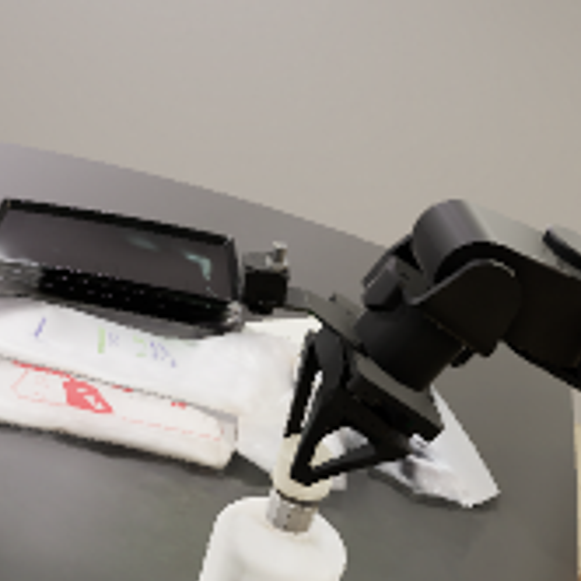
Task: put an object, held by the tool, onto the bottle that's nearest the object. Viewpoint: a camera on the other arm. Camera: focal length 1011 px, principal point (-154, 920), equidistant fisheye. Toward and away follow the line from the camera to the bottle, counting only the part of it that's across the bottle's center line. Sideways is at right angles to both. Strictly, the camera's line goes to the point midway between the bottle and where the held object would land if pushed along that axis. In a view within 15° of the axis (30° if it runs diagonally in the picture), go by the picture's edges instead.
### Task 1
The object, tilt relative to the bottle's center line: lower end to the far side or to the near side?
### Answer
Far side
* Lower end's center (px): (301, 481)
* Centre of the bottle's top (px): (295, 495)
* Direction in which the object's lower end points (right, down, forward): [0.16, 0.45, 0.88]
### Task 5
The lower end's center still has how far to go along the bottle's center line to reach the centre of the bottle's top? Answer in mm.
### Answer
Hard to tell at this size: about 0 to 62 mm. A closer look would settle it.
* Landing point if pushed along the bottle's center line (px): (297, 492)
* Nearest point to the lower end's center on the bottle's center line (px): (298, 484)
